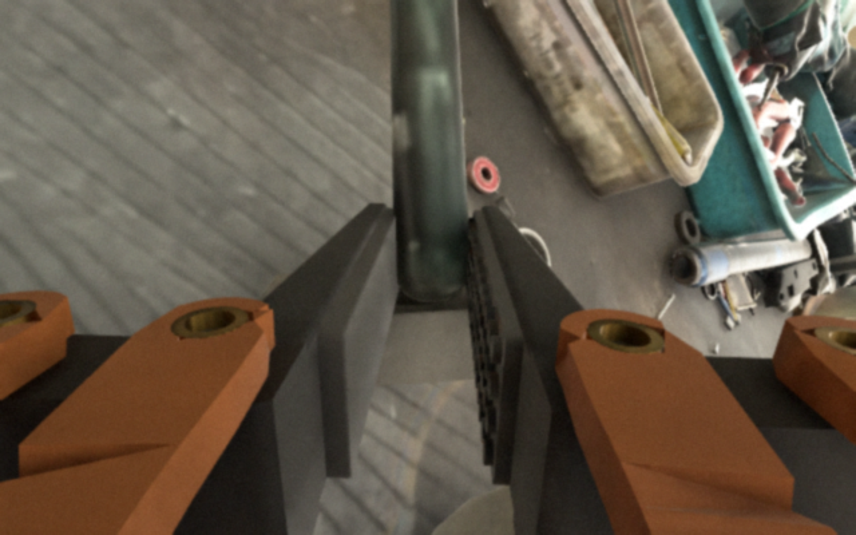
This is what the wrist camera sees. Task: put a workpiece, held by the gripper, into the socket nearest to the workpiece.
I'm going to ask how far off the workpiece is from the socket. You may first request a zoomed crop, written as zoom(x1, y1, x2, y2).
zoom(260, 0, 690, 430)
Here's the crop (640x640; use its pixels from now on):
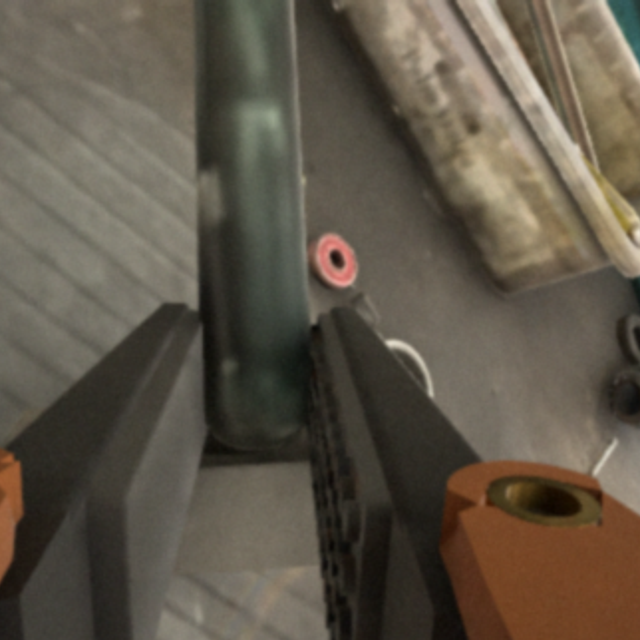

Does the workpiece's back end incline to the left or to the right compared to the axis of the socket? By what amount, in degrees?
Left, 1 deg

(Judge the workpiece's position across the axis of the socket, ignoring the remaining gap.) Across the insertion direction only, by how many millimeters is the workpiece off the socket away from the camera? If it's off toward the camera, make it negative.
-8.5 mm

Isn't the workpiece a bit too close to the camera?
Yes

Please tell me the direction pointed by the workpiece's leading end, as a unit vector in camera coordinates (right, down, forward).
[0.06, 0.92, 0.38]

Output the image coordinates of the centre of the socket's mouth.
(235, 434)

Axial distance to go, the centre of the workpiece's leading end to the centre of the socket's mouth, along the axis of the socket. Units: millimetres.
1.3 mm

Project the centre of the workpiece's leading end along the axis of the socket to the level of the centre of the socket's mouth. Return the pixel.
(259, 452)

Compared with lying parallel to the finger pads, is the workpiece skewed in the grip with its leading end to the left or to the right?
Right

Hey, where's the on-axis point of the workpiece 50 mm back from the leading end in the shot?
(238, 109)

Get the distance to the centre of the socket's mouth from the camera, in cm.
11.9 cm

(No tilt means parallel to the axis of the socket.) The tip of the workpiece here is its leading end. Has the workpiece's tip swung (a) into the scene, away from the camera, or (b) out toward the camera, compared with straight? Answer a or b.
a

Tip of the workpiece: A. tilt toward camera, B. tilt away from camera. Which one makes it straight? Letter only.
A
